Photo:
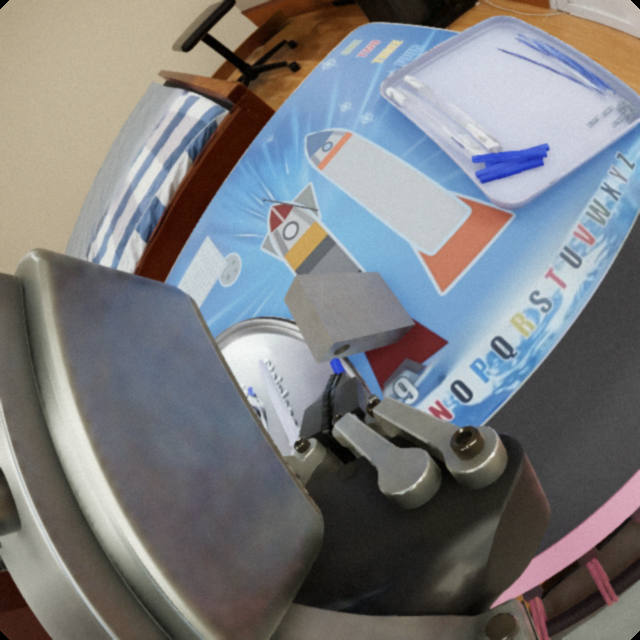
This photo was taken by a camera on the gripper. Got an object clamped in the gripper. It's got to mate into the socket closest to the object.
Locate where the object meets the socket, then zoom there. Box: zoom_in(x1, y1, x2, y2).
zoom_in(270, 320, 370, 420)
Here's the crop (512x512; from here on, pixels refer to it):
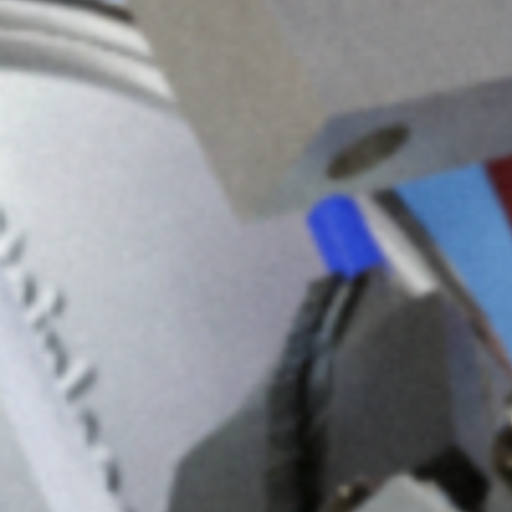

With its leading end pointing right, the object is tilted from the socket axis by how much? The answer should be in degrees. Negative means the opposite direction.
2.3

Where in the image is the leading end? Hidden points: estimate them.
(326, 204)

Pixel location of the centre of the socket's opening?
(368, 152)

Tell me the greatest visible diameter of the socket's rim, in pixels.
96 px

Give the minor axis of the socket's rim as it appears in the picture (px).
31 px

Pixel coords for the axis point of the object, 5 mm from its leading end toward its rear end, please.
(345, 242)

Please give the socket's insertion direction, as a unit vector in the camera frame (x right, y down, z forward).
[-0.44, -0.78, 0.44]

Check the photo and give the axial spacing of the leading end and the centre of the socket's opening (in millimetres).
3.7 mm

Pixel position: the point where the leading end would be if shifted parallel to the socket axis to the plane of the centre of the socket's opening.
(311, 176)

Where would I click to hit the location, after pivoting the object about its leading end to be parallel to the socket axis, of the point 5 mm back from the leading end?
(348, 243)

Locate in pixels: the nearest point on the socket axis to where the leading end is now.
(383, 180)

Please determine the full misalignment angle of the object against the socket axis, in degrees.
6.8°
